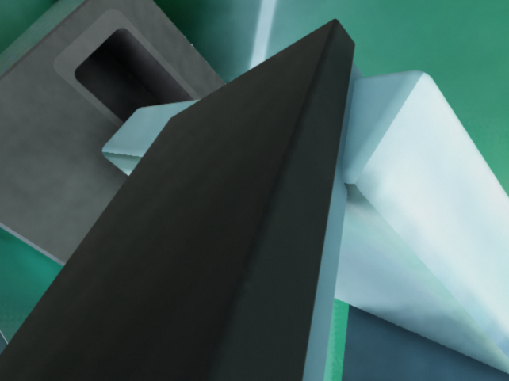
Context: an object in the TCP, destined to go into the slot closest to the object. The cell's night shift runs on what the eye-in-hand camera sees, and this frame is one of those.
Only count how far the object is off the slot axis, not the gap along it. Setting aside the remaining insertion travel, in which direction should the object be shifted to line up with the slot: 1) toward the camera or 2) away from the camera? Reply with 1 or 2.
1

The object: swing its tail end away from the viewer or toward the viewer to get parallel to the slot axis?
Away

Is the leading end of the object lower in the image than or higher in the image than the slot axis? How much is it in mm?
16 mm lower

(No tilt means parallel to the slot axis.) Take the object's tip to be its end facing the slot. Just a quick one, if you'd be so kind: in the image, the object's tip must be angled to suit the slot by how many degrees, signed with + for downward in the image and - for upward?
-5°

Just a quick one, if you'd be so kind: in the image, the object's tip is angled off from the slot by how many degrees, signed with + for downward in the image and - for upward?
+5°

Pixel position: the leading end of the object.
(180, 180)

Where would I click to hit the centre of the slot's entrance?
(161, 111)

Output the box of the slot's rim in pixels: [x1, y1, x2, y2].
[70, 24, 234, 187]

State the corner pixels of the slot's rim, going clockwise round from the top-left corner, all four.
(70, 74), (122, 24), (234, 141), (195, 187)

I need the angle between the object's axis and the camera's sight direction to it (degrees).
23

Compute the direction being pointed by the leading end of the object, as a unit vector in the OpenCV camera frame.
[-0.59, -0.04, 0.80]

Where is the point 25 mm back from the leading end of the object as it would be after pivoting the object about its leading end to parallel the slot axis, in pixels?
(225, 199)

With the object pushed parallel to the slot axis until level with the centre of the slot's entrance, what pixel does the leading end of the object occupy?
(172, 176)

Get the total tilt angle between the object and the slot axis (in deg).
6
